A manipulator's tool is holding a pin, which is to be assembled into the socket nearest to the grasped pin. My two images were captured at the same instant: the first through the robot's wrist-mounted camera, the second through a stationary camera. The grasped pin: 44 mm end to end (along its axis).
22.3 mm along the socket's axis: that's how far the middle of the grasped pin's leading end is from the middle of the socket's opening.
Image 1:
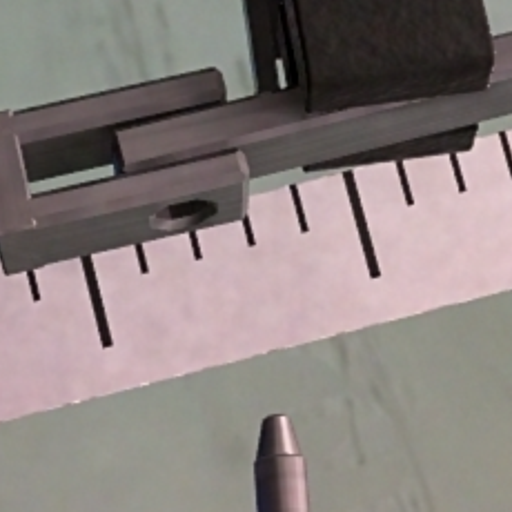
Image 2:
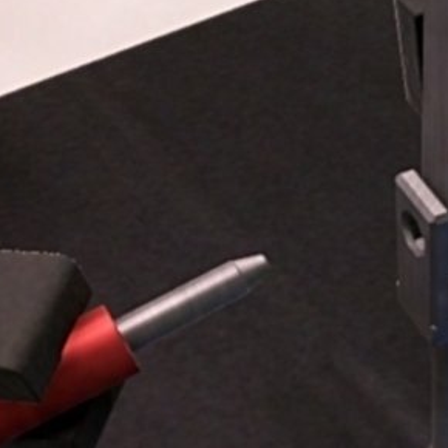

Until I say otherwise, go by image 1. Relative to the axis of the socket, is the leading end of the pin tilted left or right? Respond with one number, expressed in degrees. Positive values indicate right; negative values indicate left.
10
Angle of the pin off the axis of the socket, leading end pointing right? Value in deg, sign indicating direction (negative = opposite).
10
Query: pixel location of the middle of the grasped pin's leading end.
(276, 416)
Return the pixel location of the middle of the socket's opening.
(183, 214)
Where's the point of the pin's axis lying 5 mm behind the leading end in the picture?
(280, 469)
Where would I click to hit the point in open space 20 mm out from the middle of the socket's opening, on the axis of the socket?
(232, 403)
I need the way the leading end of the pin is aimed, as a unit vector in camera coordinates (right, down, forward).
[-0.04, -0.89, 0.46]
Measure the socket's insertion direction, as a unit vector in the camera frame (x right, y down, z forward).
[-0.22, -0.85, 0.48]
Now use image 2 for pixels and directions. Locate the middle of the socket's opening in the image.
(413, 233)
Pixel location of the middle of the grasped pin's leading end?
(267, 262)
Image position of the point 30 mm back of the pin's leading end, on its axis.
(64, 367)
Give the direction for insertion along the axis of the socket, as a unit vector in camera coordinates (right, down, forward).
[0.86, -0.35, 0.38]
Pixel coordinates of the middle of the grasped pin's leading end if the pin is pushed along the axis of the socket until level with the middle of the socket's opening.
(412, 212)
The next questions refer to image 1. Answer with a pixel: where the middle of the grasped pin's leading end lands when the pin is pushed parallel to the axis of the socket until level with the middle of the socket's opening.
(219, 204)
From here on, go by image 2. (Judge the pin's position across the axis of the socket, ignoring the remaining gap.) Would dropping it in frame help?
Yes
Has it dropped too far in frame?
No
